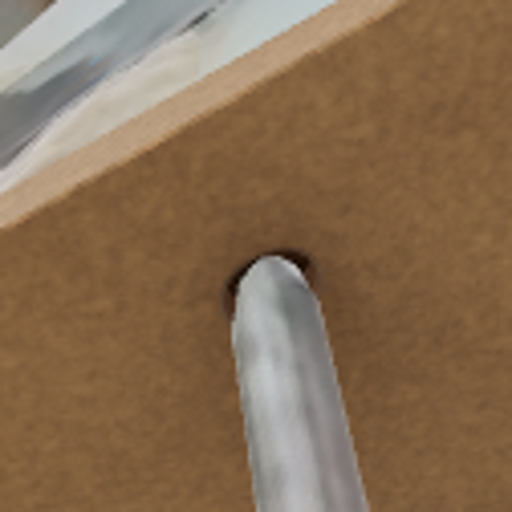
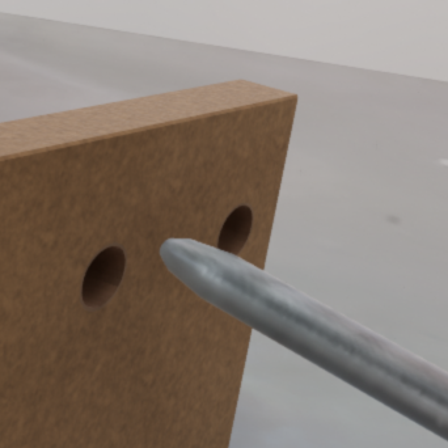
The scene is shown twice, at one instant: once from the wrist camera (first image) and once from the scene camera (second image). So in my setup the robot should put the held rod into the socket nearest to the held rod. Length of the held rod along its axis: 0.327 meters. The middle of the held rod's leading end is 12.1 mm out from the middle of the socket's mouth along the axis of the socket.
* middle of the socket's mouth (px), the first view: (272, 292)
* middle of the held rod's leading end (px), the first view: (266, 268)
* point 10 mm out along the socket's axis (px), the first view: (277, 319)
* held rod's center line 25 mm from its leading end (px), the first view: (286, 368)
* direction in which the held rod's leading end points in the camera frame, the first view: [-0.19, -0.69, 0.69]
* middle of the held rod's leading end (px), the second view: (166, 247)
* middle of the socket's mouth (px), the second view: (103, 277)
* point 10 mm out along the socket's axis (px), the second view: (143, 290)
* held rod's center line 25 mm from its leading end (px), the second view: (261, 300)
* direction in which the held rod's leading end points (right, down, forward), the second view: [-0.79, -0.46, 0.42]
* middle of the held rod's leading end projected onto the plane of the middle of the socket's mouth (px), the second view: (118, 231)
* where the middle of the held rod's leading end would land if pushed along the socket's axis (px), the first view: (259, 237)
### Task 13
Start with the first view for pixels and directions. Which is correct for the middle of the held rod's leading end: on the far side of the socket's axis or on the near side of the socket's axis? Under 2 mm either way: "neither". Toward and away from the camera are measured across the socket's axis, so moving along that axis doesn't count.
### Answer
near side
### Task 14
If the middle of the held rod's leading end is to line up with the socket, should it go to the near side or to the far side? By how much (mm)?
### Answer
10.4 mm to the far side
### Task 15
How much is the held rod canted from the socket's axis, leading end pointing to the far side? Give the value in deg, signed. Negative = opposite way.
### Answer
-10.2
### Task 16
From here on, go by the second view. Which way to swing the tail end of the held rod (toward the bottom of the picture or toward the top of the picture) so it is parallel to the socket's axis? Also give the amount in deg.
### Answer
10.2° up
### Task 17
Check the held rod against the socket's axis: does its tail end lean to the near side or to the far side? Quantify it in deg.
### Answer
0.7° to the near side
